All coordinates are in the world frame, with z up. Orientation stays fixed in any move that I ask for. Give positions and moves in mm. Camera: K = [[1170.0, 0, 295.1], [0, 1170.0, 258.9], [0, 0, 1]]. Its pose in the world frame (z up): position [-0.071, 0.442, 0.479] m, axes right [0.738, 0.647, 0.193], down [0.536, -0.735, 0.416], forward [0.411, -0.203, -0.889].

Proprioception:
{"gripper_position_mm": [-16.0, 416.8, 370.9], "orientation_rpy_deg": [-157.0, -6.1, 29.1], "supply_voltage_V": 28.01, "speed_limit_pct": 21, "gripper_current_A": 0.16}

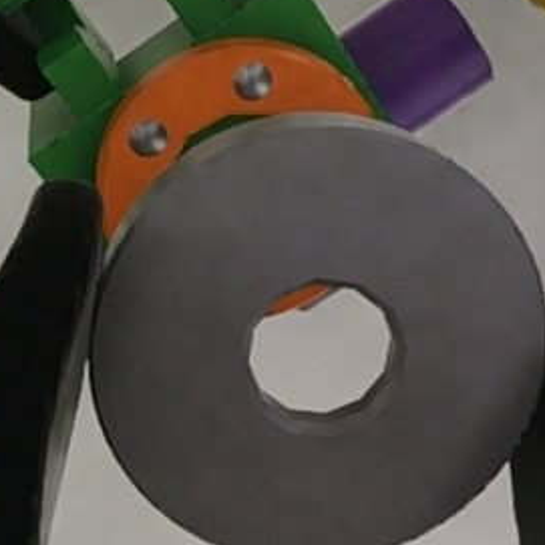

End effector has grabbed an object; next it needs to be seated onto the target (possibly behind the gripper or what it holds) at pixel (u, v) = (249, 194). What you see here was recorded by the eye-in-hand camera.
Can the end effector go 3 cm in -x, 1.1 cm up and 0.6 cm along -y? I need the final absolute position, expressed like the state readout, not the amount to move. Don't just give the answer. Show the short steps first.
Now at [-16.0, 416.8, 370.9]
Move by [-30.0, -6.0, 11.0]
x: -16.0 - 30.0 = -46.0
y: 416.8 - 6.0 = 410.8
z: 370.9 + 11.0 = 381.9
Answer: [-46.0, 410.8, 381.9]

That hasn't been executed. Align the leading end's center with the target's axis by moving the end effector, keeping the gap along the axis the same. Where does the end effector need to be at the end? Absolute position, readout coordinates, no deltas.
[-18.1, 417.3, 370.9]
